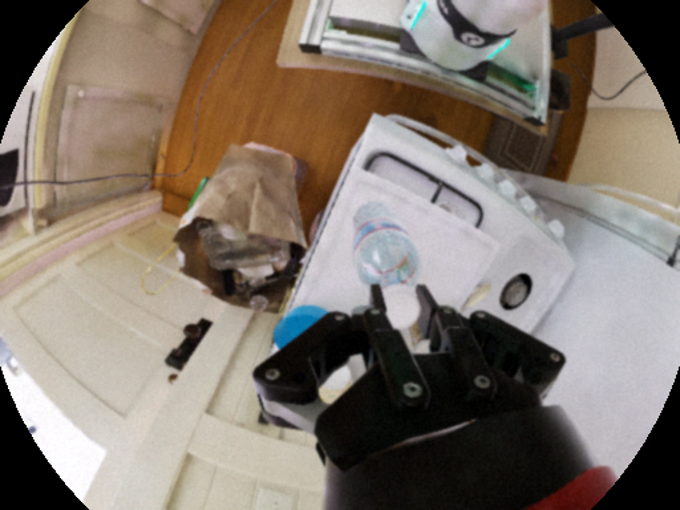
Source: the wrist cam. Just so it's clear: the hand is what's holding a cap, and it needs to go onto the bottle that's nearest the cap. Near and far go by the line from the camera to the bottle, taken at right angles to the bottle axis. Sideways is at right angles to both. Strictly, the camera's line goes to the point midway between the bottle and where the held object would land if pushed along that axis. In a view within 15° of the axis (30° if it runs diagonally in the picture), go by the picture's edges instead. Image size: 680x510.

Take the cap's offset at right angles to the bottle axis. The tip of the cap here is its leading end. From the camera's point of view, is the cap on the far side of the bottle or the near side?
The near side

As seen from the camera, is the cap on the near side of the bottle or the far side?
near

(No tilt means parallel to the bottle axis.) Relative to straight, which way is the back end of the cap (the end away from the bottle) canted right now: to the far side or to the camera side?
Camera side
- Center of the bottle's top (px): [397, 294]
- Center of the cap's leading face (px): [397, 302]
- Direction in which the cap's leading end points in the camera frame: [0.06, -0.31, 0.95]
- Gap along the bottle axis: 13.5 mm
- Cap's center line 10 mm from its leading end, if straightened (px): [399, 310]
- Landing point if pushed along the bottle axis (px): [394, 291]
